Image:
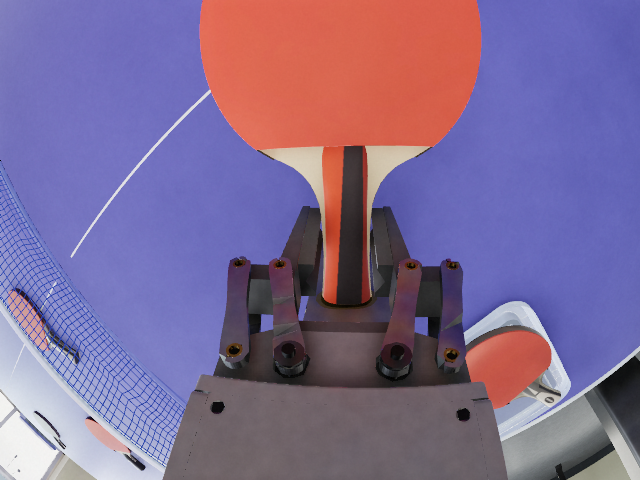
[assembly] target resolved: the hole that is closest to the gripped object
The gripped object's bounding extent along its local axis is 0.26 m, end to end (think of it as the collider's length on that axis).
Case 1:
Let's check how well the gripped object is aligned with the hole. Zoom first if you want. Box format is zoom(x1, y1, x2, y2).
zoom(230, 150, 490, 410)
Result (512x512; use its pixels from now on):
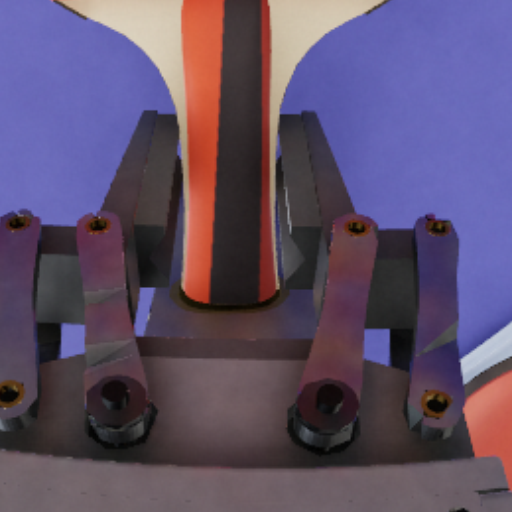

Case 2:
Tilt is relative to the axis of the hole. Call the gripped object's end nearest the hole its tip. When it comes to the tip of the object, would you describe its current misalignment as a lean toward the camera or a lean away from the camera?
Away

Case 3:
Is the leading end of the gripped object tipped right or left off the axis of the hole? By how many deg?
1° left

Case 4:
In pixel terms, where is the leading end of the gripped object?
[230, 285]

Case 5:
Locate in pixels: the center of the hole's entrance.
[229, 290]

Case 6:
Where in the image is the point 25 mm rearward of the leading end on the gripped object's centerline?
[229, 225]

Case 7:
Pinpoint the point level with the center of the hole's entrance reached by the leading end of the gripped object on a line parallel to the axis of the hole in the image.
[230, 290]
